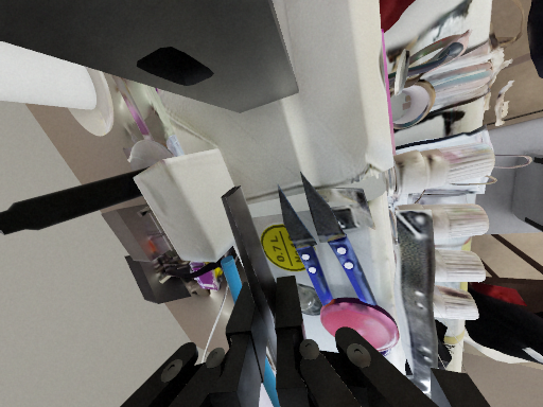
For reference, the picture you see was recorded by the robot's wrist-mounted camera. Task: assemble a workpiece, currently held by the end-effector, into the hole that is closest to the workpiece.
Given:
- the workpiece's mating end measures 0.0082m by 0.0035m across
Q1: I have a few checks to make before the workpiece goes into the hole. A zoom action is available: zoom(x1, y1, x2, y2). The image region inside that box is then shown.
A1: zoom(40, 0, 340, 300)
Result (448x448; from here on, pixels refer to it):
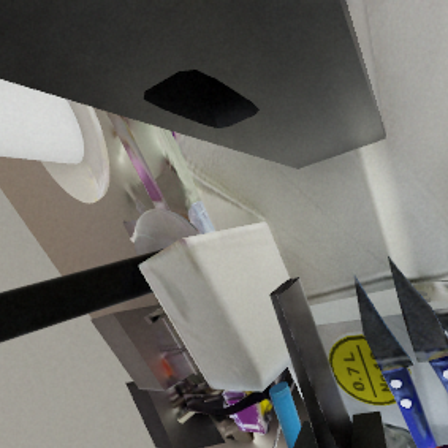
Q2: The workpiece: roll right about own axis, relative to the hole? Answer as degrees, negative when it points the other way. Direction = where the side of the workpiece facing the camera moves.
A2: 0
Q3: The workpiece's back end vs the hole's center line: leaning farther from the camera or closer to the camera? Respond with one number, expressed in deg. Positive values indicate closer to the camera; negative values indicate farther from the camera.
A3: -4
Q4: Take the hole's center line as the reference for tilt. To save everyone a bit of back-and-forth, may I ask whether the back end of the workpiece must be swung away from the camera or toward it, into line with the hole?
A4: Toward
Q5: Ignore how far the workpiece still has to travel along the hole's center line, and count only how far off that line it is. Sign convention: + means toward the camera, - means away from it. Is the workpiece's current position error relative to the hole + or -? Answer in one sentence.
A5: The error is -.
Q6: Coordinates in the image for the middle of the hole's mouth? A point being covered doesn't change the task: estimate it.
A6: (209, 105)
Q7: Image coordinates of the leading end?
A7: (285, 285)
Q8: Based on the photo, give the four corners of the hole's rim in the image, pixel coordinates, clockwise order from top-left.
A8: (133, 98), (192, 63), (265, 110), (219, 130)
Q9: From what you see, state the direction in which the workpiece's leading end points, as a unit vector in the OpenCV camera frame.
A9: [-0.21, -0.89, -0.40]
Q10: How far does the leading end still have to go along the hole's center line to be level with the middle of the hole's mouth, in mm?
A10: 24.5 mm
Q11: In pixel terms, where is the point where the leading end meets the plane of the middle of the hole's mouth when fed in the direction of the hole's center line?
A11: (226, 110)
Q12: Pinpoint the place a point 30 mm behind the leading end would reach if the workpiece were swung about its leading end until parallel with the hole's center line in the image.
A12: (331, 421)
